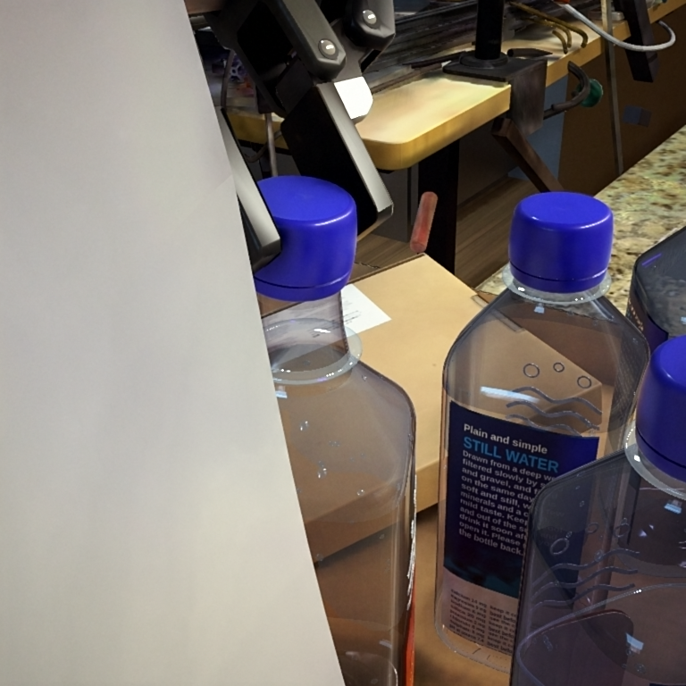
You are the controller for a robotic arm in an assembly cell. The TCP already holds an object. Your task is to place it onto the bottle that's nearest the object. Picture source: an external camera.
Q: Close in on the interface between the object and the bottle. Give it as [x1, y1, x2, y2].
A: [210, 170, 410, 370]
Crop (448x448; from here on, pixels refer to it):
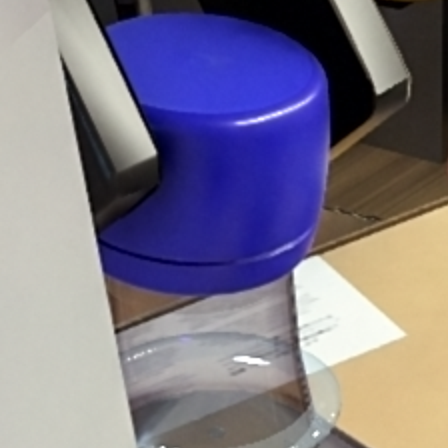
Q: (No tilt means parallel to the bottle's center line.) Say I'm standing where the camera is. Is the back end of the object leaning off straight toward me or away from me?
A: Toward
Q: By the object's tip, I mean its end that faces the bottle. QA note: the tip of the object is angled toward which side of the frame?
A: Left
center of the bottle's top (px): (196, 266)
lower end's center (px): (189, 232)
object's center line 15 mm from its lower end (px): (195, 116)
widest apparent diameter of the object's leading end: 251 px
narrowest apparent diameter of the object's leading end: 128 px
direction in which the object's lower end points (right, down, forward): [-0.08, 0.82, 0.57]
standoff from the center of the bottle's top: 4.7 mm
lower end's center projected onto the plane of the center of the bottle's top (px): (191, 268)
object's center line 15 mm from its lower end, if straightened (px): (180, 112)
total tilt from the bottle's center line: 8°
